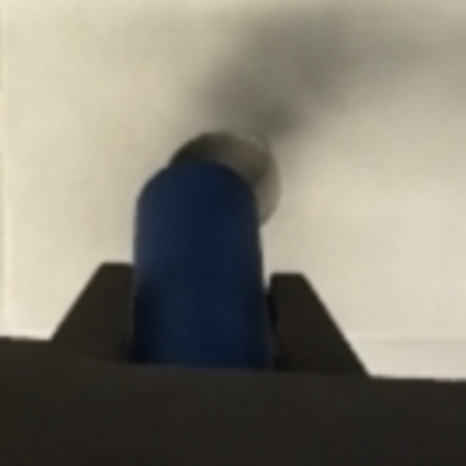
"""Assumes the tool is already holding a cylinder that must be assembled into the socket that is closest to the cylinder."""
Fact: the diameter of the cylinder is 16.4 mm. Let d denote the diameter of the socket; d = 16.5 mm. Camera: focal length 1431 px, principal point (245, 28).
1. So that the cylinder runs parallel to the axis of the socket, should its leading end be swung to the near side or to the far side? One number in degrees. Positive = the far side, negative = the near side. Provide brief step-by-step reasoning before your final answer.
Leading end at (196, 211)
30 mm back along its center line: (199, 353)
If it were straight, that would be at (200, 329)
The difference has a component of 24.2 px to the far side
At about 7.64 px/mm, that's 24.2 / 7.64 = 3.2 mm
Its back end leans asin(3.2 / 30) = 6° that way, so its leading end points to the near side
=> 6

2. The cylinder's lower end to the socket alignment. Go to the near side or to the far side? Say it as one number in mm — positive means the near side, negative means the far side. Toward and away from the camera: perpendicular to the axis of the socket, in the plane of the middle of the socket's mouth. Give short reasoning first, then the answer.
Leading end at (196, 211), socket at (223, 186)
Gap along the axis ≈ 11.1 mm
Pushed straight in, it lands at (195, 175)
Its miss has a component of 12.6 px to the near side
Scale that way ≈ 6.44 px/mm
Offset = 12.6 / 6.44 = 2.0 mm
=> -2.0

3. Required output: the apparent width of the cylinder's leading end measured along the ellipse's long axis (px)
123

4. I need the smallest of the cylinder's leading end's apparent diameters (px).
104

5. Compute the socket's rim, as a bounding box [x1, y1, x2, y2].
[163, 132, 282, 239]

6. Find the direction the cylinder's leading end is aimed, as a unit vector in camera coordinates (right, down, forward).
[-0.04, -0.43, 0.90]

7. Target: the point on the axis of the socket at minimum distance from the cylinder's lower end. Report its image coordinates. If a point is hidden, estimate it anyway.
(225, 222)
